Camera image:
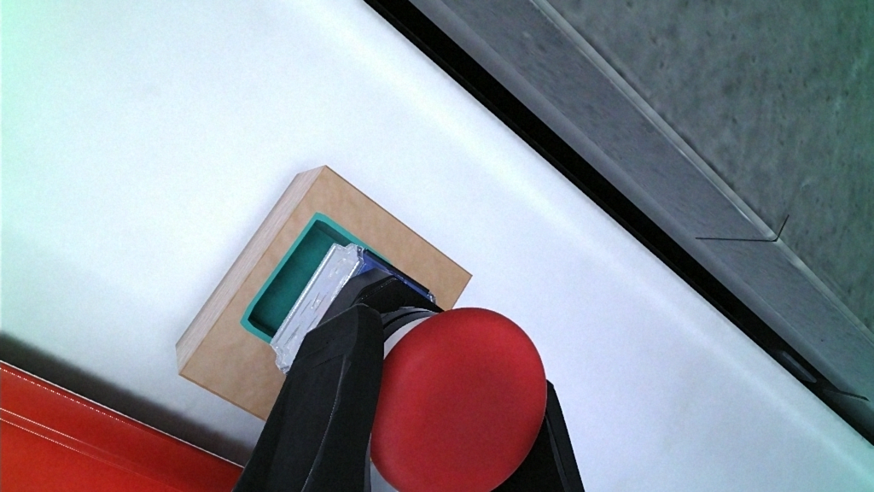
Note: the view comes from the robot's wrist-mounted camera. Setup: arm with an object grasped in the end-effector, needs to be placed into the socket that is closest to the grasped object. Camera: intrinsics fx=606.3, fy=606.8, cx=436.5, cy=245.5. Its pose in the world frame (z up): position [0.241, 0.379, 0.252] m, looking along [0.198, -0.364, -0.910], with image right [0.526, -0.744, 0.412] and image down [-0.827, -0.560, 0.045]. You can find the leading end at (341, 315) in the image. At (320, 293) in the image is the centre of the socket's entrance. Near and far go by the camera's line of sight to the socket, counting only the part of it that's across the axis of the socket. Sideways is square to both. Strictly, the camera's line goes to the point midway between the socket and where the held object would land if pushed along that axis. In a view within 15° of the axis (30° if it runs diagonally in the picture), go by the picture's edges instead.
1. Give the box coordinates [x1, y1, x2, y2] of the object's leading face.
[268, 242, 408, 385]
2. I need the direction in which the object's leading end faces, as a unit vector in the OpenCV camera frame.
[-0.46, -0.15, 0.88]
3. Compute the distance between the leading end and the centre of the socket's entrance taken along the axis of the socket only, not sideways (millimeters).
34
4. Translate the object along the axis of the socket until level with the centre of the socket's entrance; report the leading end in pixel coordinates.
(315, 300)
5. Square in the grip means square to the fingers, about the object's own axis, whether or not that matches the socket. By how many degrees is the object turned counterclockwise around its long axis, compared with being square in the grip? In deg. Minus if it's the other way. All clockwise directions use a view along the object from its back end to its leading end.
-6
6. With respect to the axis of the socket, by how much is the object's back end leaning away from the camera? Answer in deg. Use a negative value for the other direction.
6
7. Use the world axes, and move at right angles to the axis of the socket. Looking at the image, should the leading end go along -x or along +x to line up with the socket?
+x
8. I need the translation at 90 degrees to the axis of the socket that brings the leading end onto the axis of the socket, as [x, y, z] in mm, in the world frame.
[3.0, -0.1, 0.0]
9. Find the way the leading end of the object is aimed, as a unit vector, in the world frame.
[0.05, 0.10, -0.99]
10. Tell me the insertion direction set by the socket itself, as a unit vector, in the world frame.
[0.00, 0.00, -1.00]
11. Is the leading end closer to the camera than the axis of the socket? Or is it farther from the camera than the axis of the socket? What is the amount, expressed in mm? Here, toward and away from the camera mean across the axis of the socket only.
0 mm
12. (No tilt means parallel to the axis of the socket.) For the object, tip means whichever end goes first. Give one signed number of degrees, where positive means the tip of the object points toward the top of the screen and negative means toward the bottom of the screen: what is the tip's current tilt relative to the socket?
4
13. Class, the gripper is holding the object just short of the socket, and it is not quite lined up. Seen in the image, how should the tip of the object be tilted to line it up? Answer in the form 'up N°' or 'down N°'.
down 4°
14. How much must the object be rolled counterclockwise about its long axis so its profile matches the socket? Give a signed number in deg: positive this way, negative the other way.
-3
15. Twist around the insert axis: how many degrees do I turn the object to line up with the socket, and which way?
3°, clockwise
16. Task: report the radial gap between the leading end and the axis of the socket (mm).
3
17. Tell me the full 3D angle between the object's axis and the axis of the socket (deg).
7
